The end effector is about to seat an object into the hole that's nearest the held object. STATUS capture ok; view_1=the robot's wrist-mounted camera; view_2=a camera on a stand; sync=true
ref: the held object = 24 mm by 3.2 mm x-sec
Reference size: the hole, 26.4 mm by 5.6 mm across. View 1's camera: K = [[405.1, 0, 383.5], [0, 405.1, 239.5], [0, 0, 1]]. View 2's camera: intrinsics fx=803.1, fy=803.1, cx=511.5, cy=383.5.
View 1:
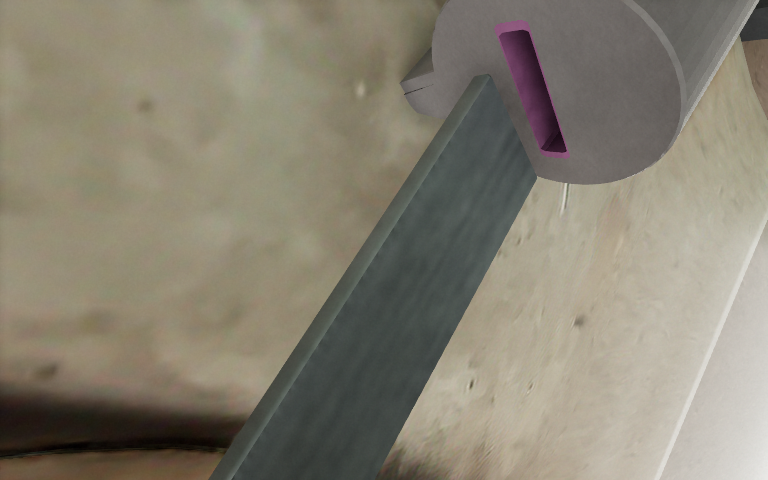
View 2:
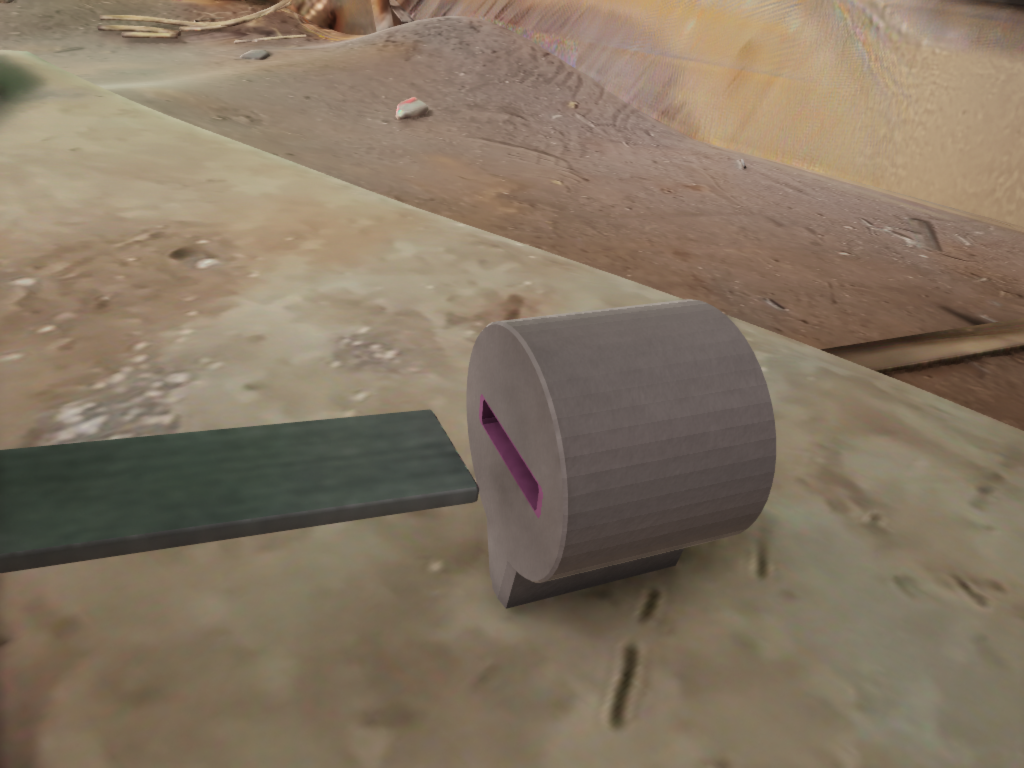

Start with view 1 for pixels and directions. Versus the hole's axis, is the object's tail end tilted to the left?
No

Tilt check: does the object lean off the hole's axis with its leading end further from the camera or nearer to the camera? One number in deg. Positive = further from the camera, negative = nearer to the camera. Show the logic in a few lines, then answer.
Leading end at [509, 130]
50 mm back along its center line: [349, 400]
If it were straight, that would be at [324, 379]
The difference has a component of 1.7 px nearer to the camera
At about 0.87 px/mm, that's 1.7 / 0.87 = 2.0 mm
Its tail end leans asin(2.0 / 50) = 2° that way, so its leading end points further from the camera
=> 2

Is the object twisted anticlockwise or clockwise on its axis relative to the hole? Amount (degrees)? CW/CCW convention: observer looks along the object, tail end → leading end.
Anticlockwise, 1°

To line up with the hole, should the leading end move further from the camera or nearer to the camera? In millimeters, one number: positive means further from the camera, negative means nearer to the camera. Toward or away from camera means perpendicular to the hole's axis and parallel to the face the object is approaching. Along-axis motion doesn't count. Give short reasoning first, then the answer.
View 1: leading end at [509, 130], hole at [535, 98]
View 2: leading end at [454, 452], hole at [508, 451]
Let g be the gap along the axis, d the offset away from view 1's camera, and s the offset to the right in view 1
s ≈ -0.3 mm
In view 1 it looks 6.2 mm out along the axis: 0.76 g + 0.65 d = 6.2
In view 2 it looks -1.5 mm across the axis (down is positive): 1.0 d - 0.1 s = -1.5
Solving: g = 9.5 mm, d = -1.5 mm
=> 1.5
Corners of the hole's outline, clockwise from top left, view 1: [497, 33], [527, 28], [567, 153], [541, 150]
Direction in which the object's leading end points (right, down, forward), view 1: [0.52, -0.81, 0.28]
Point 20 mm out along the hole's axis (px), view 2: [396, 471]
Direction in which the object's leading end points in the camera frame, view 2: [0.90, -0.08, 0.42]
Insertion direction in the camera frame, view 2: [0.93, -0.13, 0.35]
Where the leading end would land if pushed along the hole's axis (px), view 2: [505, 443]
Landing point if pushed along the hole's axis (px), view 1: [537, 92]

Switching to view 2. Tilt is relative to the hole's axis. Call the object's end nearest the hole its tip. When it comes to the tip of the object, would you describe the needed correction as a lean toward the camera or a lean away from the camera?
Toward
